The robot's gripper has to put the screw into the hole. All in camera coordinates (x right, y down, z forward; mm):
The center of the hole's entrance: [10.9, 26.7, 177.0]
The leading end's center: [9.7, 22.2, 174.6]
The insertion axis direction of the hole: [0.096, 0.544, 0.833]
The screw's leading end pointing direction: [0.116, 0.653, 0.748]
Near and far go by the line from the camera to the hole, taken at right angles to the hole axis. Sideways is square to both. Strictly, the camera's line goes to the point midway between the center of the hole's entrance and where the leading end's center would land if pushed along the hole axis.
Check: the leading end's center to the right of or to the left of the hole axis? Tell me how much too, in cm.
Left, 0.1 cm
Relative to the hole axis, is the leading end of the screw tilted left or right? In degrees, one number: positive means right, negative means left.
1
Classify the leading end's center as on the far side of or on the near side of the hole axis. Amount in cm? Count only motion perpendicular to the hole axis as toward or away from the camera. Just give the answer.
Far side, 0.3 cm
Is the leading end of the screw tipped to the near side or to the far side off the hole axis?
Near side
